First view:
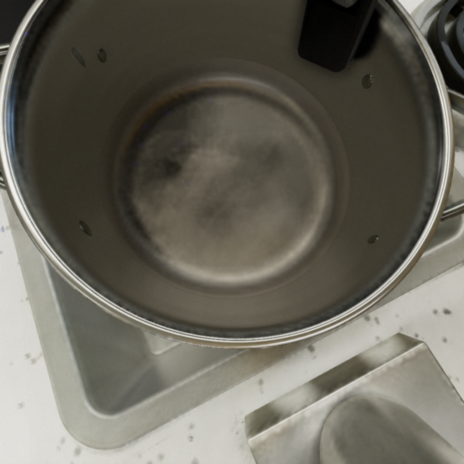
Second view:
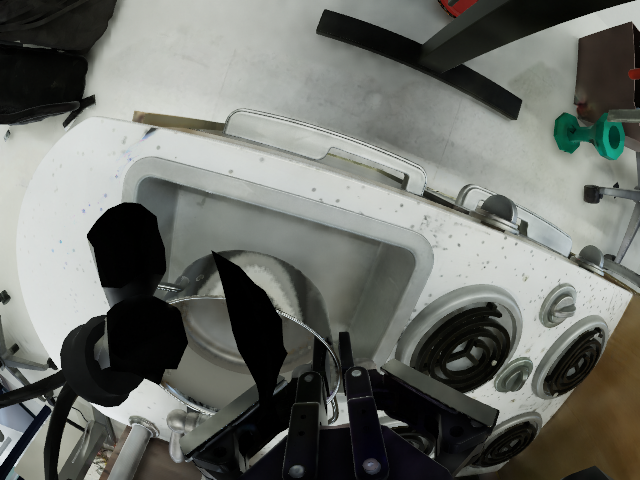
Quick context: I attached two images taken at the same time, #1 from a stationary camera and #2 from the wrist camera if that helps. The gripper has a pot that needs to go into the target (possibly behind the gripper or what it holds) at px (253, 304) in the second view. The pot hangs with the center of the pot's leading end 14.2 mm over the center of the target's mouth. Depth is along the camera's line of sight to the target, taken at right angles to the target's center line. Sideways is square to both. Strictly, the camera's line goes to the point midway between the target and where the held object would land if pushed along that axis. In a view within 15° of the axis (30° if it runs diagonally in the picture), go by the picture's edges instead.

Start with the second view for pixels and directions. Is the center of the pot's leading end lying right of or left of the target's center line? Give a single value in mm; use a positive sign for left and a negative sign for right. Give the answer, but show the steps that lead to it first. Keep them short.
Leading end at (249, 312), target at (253, 304)
Gap along the axis ≈ 14.2 mm
Pushed straight in, it lands at (253, 302)
Its miss has a component of 0.6 px left
Scale that way ≈ 1.25 px/mm
Offset = 0.6 / 1.25 = 0.5 mm
Final answer: 0.5
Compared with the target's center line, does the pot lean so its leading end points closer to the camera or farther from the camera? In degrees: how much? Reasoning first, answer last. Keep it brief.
If it were straight, the pot would be seen about 35° from end-on
It's seen about 43° from end-on
Its tail end leans 43 - 35 = 8° farther from the camera, so its leading end points closer to the camera
Final answer: Closer, 8°
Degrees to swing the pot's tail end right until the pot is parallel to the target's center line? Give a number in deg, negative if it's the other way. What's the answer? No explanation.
-4
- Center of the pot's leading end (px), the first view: (228, 181)
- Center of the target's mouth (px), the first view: (230, 193)
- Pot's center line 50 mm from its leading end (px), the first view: (239, 129)
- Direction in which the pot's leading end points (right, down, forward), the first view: [-0.09, 0.13, 0.99]
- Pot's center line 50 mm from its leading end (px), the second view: (238, 363)
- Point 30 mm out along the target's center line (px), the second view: (245, 325)
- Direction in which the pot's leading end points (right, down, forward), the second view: [-0.02, -0.47, 0.88]
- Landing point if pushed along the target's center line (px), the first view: (229, 192)
